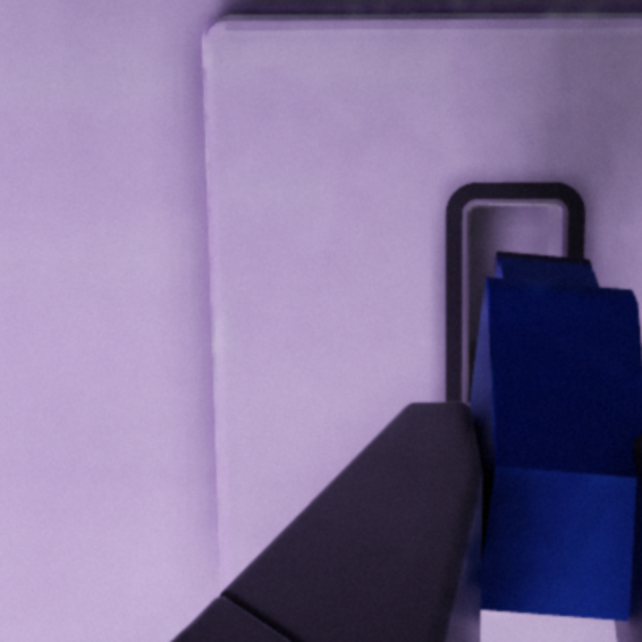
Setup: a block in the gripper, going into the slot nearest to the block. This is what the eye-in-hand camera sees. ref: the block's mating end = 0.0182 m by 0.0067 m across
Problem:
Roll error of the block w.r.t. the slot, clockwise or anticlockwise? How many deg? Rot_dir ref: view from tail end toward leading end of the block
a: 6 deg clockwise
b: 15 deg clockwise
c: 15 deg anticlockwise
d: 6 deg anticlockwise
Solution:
a
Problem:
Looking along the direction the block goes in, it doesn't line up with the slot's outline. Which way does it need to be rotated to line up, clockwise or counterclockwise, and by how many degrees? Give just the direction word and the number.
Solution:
counterclockwise 6
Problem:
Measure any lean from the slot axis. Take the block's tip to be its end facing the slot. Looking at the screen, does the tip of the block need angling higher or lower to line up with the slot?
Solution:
Lower
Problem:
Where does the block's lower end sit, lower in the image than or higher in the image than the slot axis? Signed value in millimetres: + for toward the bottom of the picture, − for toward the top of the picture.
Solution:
0
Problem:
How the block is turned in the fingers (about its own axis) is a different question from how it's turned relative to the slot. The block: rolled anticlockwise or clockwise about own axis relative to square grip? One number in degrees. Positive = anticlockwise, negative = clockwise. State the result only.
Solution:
-6
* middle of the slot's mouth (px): (514, 324)
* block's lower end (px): (526, 373)
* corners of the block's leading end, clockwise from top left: (496, 250), (590, 259), (555, 488), (466, 481)
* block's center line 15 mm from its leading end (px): (546, 465)
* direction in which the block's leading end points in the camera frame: [-0.02, -0.40, 0.92]
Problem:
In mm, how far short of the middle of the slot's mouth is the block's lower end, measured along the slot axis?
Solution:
Can't tell exactly when looking along the axis: probably 7 to 22 mm. A side view would help.
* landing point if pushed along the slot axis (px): (511, 329)
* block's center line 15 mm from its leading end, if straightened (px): (546, 428)
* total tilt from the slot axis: 10 deg
